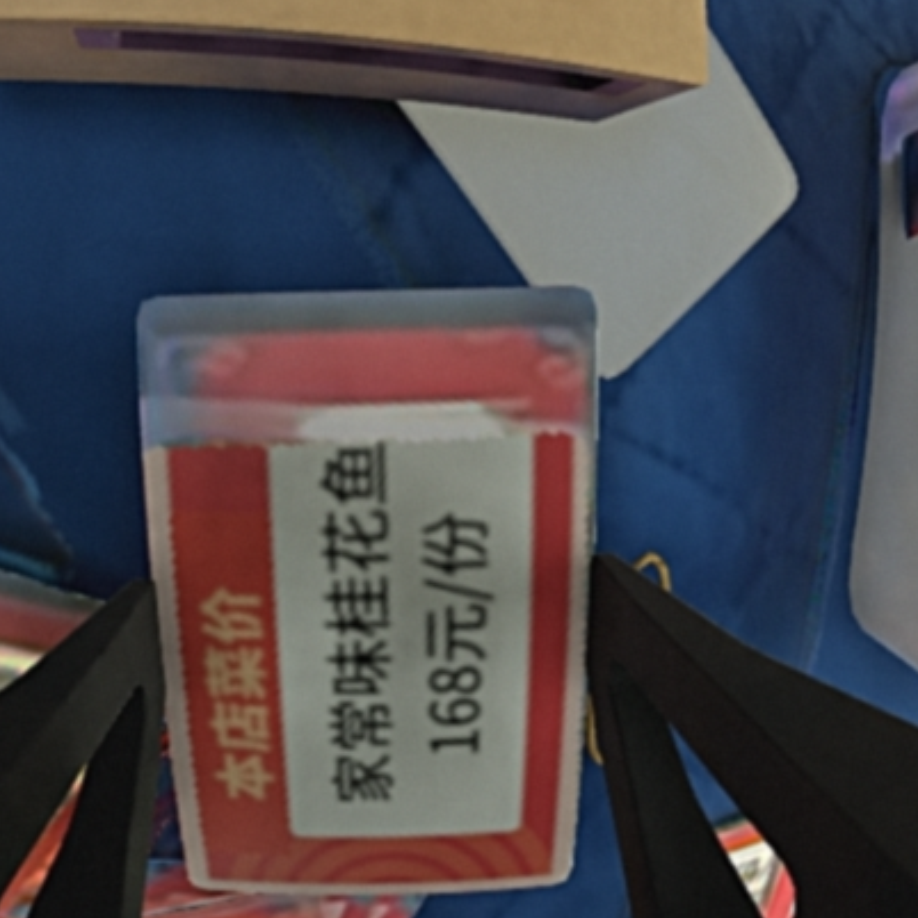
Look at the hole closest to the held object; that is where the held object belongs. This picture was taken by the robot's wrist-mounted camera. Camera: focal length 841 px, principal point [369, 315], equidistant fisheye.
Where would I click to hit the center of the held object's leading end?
[365, 290]
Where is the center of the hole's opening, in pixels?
[373, 56]
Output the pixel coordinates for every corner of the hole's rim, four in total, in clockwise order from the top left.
[112, 30], [616, 79], [588, 91], [117, 48]
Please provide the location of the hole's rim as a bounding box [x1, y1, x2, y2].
[112, 30, 616, 91]
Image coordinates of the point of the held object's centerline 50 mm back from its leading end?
[373, 655]
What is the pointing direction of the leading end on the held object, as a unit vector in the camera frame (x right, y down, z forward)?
[-0.02, -1.00, -0.03]
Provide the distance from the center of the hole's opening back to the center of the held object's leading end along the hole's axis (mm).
30 mm
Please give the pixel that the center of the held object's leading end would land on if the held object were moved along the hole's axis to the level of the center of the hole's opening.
[374, 63]
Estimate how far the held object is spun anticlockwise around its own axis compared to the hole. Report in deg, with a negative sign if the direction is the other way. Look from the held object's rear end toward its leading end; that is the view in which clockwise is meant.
13
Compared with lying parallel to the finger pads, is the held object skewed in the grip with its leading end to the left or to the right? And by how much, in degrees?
0°
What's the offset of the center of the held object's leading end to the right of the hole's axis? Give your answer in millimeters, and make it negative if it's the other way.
0
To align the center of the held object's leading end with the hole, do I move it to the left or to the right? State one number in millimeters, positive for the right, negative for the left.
0
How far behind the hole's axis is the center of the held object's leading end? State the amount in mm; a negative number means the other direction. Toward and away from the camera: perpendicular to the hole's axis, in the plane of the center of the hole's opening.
3
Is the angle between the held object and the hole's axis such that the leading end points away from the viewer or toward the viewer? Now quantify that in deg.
Away, 1°
